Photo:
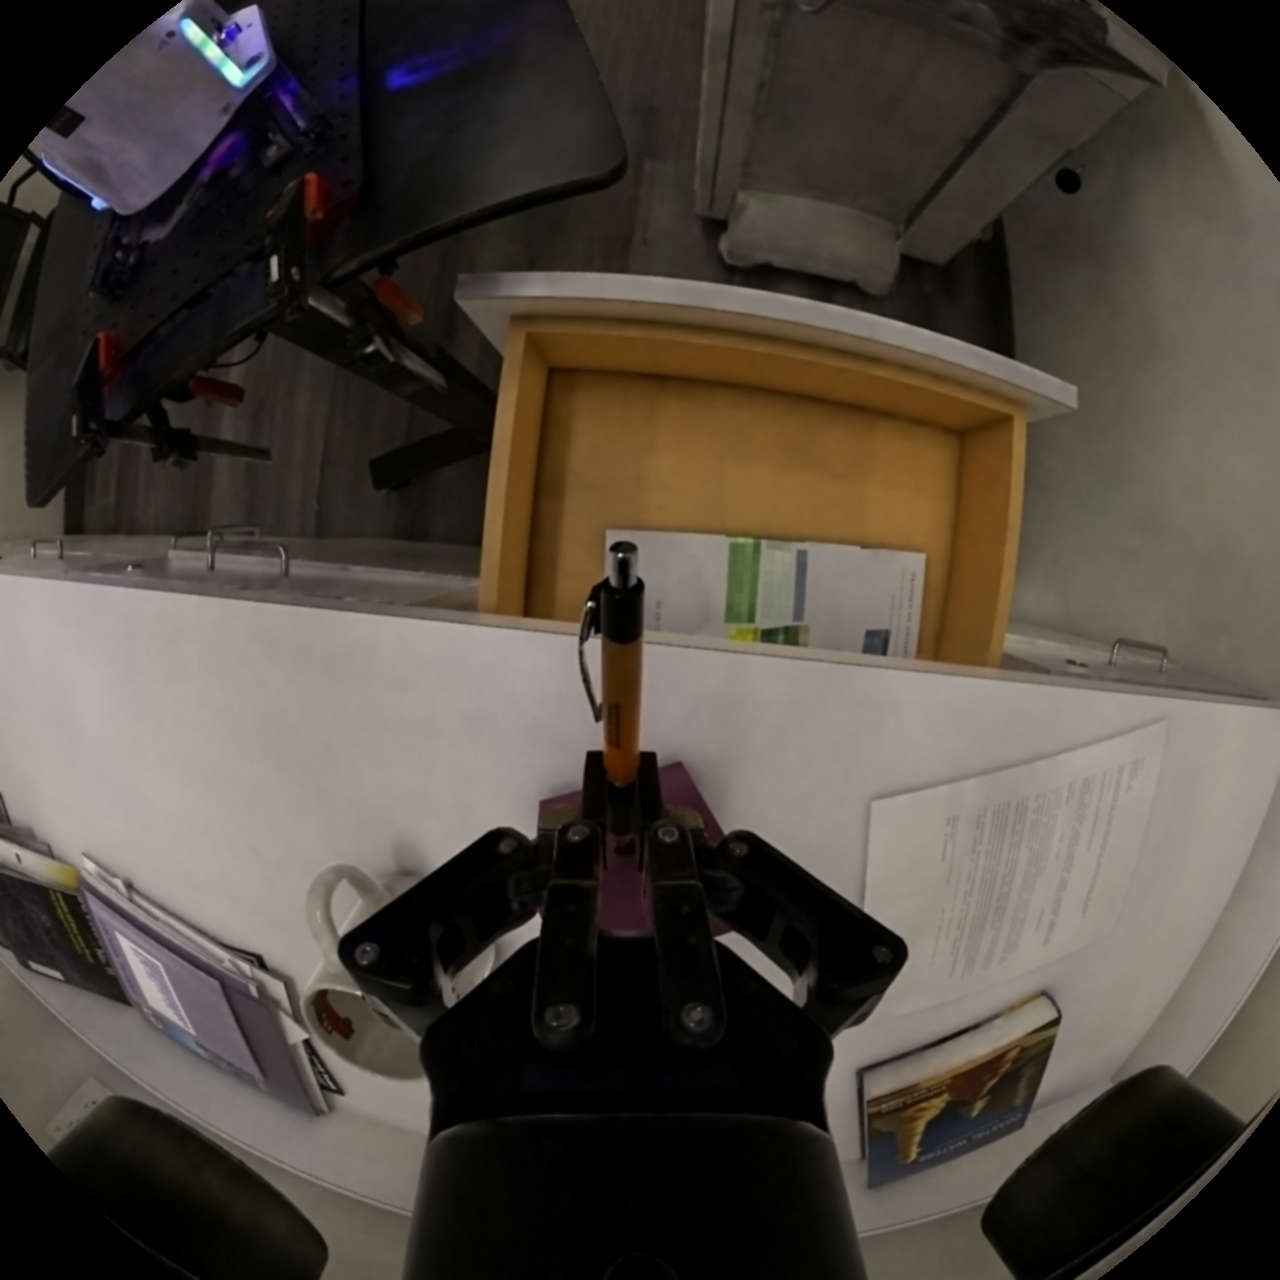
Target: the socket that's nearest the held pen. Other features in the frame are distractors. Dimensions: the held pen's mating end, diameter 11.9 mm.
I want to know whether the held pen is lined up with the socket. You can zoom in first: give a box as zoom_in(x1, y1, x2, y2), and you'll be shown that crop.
zoom_in(550, 720, 710, 880)
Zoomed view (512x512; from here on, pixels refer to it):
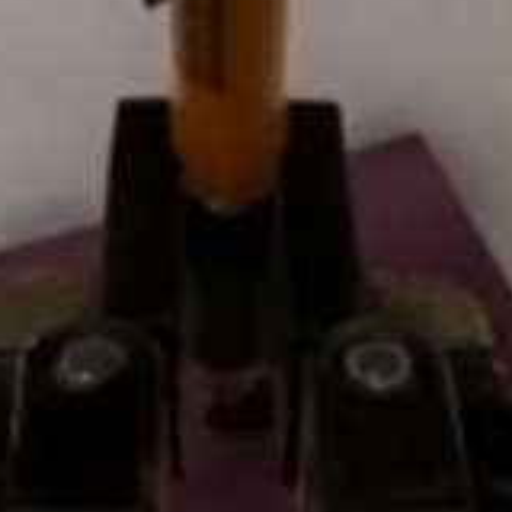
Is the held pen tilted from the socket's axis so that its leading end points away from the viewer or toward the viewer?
away
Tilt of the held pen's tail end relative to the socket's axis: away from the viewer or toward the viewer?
toward
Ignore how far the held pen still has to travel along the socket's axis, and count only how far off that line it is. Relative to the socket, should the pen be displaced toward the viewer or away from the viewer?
Away from the viewer
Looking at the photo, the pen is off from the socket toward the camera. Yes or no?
Yes
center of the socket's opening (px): [256, 405]
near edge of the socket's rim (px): [265, 432]
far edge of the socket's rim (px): [247, 380]
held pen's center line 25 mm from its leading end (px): [227, 299]
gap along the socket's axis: 4.1 mm
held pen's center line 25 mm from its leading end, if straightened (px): [174, 227]
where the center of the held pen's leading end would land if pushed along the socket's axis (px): [236, 420]
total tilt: 35 deg
